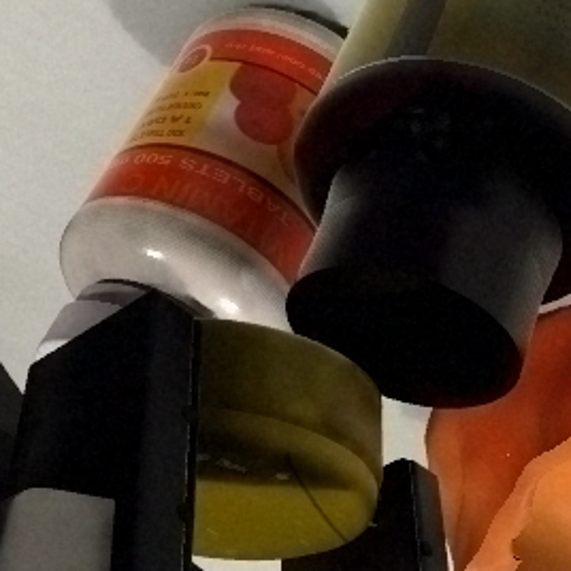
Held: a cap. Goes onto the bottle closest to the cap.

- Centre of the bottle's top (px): (401, 343)
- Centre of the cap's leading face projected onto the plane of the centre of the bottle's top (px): (273, 296)
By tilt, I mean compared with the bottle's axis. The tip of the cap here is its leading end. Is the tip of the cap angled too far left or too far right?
Too far left
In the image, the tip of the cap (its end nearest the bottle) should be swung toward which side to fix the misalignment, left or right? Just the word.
right
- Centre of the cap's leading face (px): (222, 400)
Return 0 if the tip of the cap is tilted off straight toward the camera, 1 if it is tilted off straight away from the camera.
1
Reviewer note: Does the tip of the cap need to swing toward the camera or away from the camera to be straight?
The tip needs to swing 3° toward the camera.
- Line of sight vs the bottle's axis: 60 degrees
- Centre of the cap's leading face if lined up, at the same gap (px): (357, 452)
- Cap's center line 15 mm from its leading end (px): (205, 509)
